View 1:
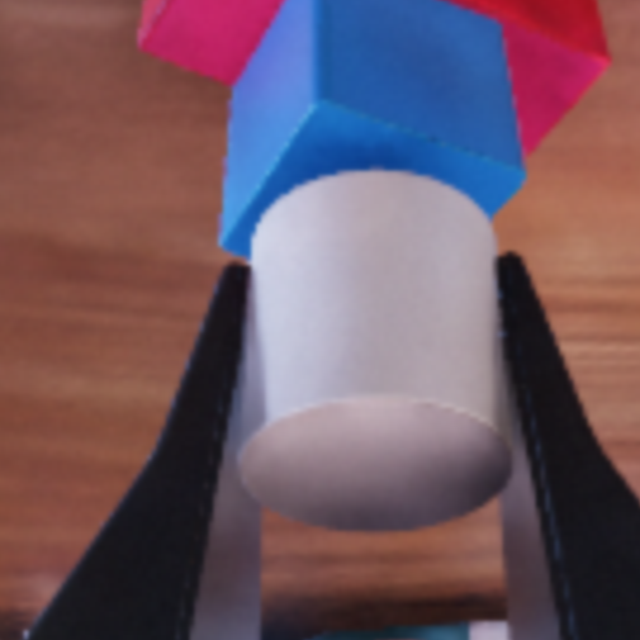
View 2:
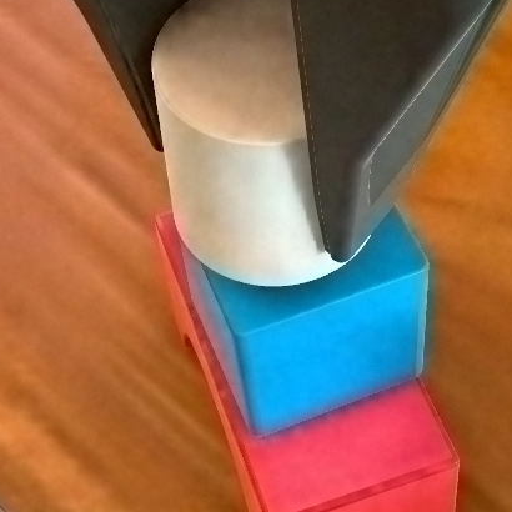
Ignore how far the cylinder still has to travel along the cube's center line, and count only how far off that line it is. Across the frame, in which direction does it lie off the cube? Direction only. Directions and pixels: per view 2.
left
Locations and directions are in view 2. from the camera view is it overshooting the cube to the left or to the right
to the left
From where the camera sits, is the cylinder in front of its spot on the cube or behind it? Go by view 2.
in front
